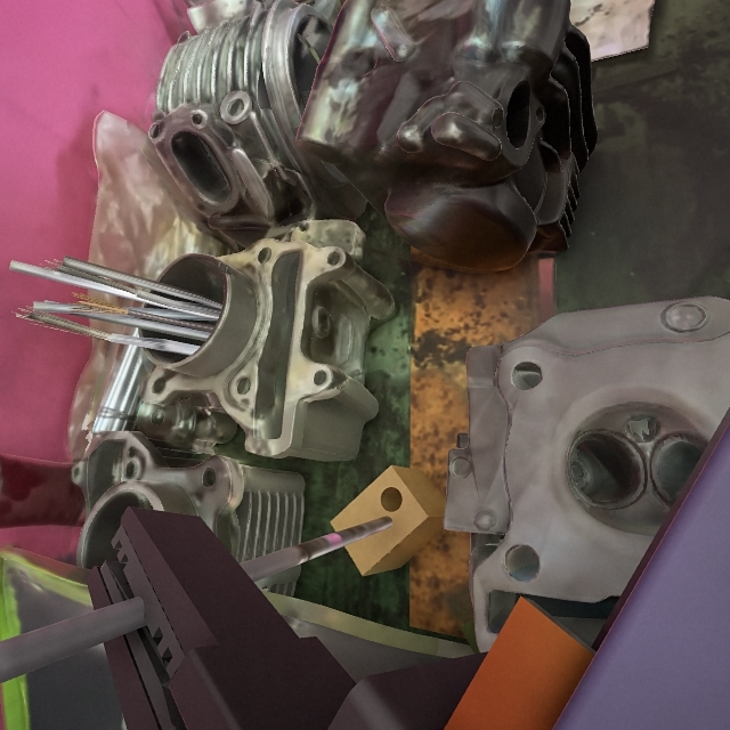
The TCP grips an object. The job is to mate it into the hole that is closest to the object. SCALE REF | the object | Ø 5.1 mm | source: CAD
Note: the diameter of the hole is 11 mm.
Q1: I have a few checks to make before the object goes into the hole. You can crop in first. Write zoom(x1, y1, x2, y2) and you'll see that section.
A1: zoom(320, 450, 450, 580)
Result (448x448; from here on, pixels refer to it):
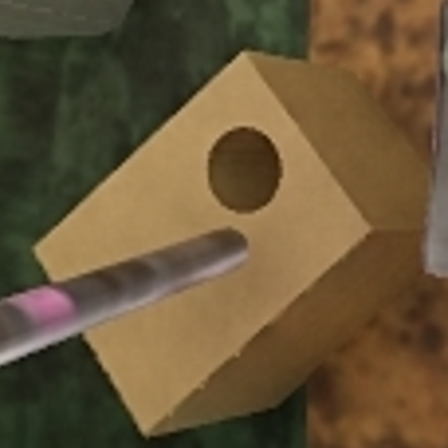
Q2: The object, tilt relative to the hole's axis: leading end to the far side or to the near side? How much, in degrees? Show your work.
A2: Leading end at (232, 247)
50 mm back along its center line: (78, 303)
If it were straight, that would be at (12, 256)
The difference has a component of 63.0 px to the near side
At about 8.73 px/mm, that's 63.0 / 8.73 = 7.2 mm
Its back end leans asin(7.2 / 50) = 8° that way, so its leading end points to the far side
So: far side, 8°
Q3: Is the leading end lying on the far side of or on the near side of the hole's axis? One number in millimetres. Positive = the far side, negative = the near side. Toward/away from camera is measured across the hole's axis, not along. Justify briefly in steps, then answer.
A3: Leading end at (232, 247), hole at (243, 169)
Gap along the axis ≈ 12.9 mm
Pushed straight in, it lands at (274, 246)
Its miss has a component of 30.5 px to the near side
Scale that way ≈ 6.91 px/mm
Offset = 30.5 / 6.91 = 4.4 mm
So: -4.4
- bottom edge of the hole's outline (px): (244, 213)
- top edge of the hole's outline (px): (243, 126)
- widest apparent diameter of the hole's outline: 86 px
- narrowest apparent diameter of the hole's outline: 75 px
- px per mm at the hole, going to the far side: 6.8
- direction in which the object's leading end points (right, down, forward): [0.34, 0.19, 0.92]
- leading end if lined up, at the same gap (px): (200, 167)
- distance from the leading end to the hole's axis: 10.5 mm
